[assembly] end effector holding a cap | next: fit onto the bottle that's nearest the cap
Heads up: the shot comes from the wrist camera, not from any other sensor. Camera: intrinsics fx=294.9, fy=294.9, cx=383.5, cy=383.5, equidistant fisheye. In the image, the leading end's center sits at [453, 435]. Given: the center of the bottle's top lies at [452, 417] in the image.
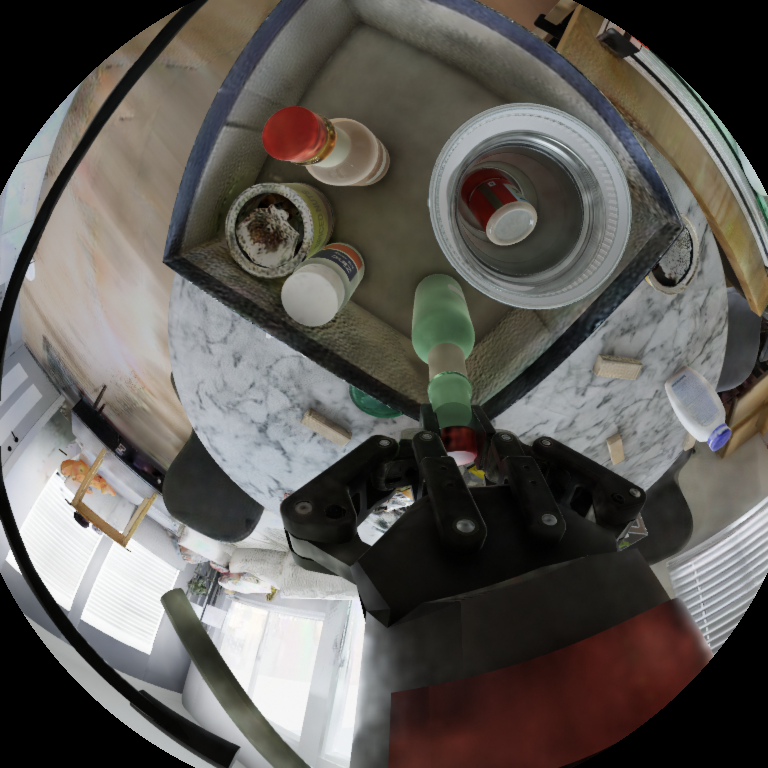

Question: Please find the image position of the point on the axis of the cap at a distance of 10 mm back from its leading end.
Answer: [454, 453]
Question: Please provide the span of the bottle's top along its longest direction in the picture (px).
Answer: 40
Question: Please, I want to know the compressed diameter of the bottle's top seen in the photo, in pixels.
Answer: 29
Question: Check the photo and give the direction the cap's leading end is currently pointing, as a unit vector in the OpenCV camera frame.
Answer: [0.03, -0.80, 0.59]
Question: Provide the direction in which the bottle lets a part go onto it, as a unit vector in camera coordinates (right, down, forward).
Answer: [0.12, -0.61, 0.78]
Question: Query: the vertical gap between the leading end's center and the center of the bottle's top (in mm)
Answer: 7.4
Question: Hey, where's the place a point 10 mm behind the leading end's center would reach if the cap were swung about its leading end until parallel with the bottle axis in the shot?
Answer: [454, 450]
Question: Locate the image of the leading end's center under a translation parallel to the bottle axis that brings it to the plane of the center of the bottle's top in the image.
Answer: [452, 425]
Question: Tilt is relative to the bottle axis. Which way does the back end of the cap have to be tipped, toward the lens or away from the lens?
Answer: Toward the lens
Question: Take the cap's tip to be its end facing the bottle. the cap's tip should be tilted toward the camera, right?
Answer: no
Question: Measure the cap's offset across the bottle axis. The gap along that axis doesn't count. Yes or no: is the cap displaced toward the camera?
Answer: No
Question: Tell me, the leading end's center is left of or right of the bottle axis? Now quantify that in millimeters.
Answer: 0.0 mm
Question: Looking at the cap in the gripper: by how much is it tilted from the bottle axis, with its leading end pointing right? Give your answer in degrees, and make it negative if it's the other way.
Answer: -2
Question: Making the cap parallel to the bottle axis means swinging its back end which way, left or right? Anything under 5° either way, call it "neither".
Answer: neither
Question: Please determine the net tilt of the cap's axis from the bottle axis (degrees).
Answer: 16
